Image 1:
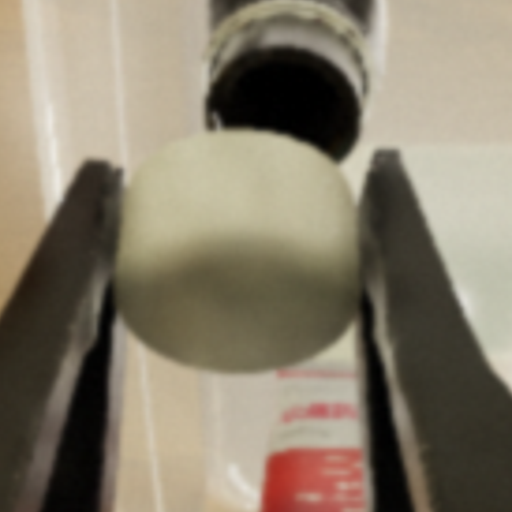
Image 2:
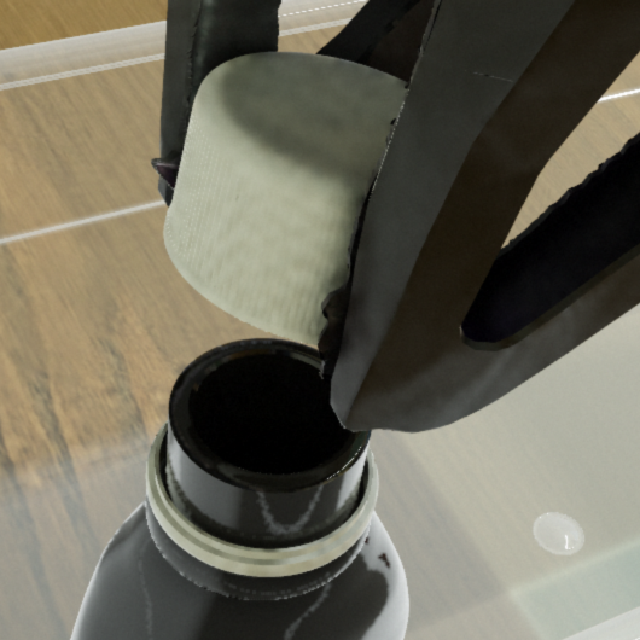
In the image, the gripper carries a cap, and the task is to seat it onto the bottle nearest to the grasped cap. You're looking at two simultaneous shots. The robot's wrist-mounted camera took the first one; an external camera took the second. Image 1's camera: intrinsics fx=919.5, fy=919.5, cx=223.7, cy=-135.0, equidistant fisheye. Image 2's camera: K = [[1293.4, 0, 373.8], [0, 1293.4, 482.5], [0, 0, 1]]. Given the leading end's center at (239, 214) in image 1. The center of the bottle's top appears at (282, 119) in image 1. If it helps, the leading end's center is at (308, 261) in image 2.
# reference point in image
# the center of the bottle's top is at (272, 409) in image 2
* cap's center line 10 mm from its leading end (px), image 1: (237, 273)
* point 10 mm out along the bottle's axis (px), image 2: (279, 351)
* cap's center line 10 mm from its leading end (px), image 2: (333, 175)
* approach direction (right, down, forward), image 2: [-0.15, 0.61, 0.78]
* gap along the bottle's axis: 26.7 mm
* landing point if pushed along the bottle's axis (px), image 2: (284, 429)
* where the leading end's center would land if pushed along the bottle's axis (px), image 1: (260, 118)

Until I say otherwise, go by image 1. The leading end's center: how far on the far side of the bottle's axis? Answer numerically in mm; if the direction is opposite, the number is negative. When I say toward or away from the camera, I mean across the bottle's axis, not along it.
0.5

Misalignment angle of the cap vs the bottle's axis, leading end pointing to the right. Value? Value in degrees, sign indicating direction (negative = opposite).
-8

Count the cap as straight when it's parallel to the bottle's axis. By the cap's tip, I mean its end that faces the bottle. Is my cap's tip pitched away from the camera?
No.

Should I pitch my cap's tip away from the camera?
Yes.

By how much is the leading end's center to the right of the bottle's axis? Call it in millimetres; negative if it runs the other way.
-3.3

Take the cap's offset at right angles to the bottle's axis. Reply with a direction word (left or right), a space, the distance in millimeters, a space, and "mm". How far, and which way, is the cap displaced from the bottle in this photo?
left 3.3 mm
